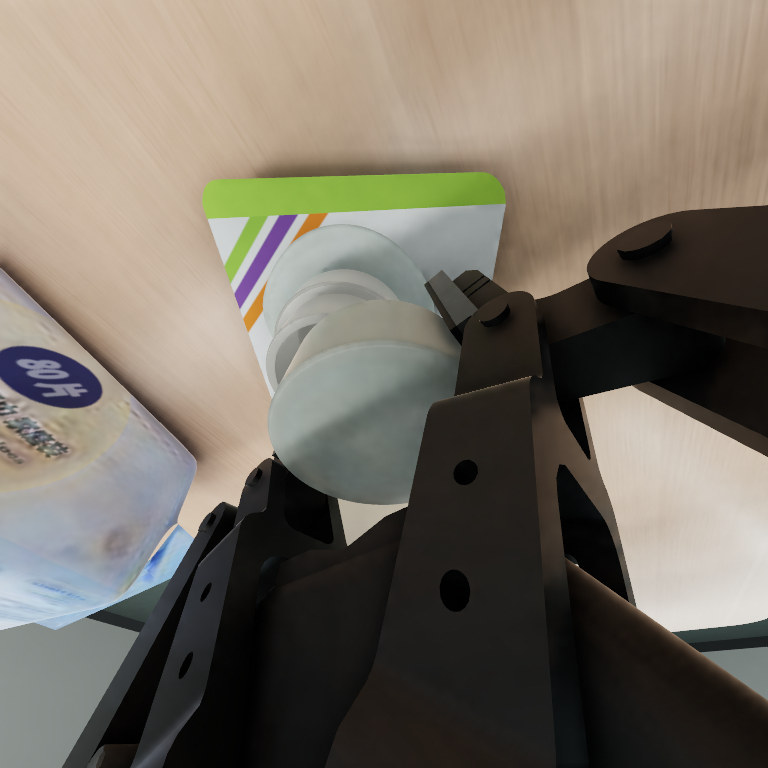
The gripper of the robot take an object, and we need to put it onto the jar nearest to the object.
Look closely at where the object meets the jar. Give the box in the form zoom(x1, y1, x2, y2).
zoom(250, 170, 650, 570)
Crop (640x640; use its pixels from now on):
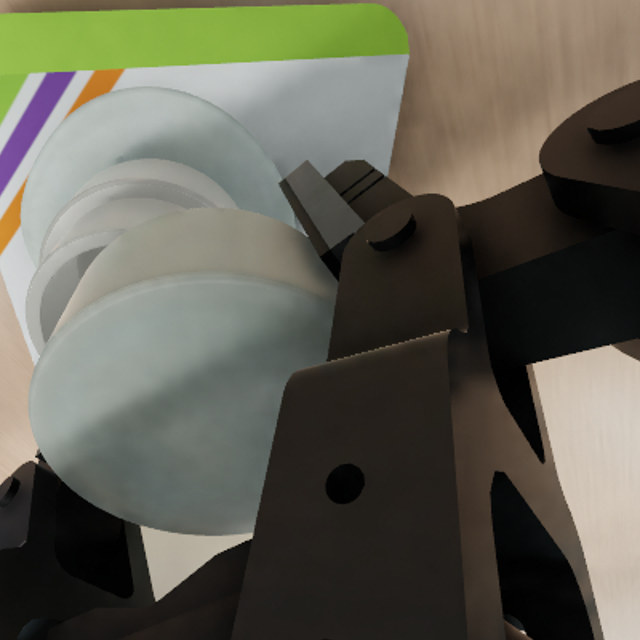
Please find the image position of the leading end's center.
(213,346)
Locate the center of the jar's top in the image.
(135,334)
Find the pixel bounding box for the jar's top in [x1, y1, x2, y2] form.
[24, 227, 244, 413]
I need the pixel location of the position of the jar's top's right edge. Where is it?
(242,351)
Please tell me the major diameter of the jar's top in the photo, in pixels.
223 px
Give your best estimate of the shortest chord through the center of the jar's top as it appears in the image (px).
179 px
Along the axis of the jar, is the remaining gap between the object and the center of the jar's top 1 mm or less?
No
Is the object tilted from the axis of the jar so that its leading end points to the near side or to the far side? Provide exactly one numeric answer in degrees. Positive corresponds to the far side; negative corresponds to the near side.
-1
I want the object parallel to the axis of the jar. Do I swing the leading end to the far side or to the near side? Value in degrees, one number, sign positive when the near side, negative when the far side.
-1
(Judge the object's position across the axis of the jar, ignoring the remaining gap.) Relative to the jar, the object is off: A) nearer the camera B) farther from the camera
A
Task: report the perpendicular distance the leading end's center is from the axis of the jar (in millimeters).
16 mm
